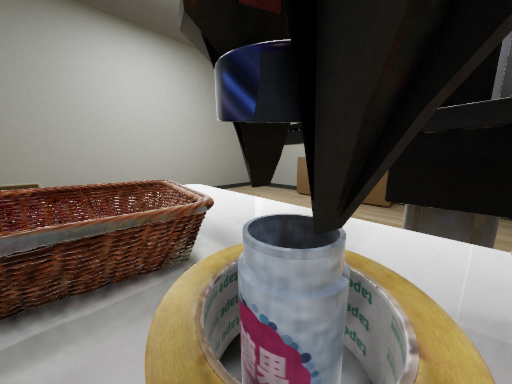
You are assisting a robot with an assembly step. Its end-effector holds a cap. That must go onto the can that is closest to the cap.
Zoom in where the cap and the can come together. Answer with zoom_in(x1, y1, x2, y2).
zoom_in(140, 20, 400, 280)
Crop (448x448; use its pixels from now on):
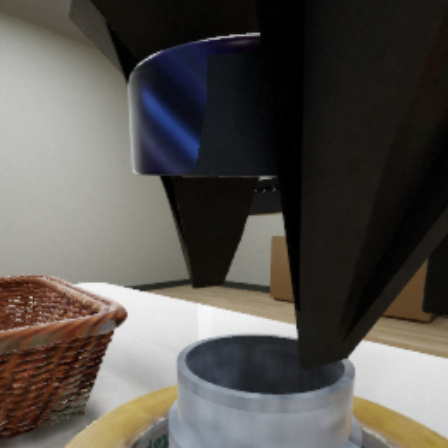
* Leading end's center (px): (251, 175)
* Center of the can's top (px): (261, 358)
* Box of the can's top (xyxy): [177, 333, 355, 399]
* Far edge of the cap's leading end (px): (254, 174)
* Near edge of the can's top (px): (262, 399)
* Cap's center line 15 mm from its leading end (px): (256, 93)
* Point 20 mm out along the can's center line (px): (263, 273)
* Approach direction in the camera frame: [0.01, 0.98, 0.18]
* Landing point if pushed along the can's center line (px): (248, 358)

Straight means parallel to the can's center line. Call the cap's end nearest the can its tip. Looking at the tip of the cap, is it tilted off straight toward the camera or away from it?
Away

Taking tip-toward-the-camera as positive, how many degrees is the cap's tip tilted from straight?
-10 degrees

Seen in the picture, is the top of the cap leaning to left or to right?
right

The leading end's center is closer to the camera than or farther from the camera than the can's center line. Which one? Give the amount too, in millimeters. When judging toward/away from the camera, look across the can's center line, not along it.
Closer, 1 mm

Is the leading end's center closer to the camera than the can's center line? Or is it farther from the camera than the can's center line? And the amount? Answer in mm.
Closer, 1 mm
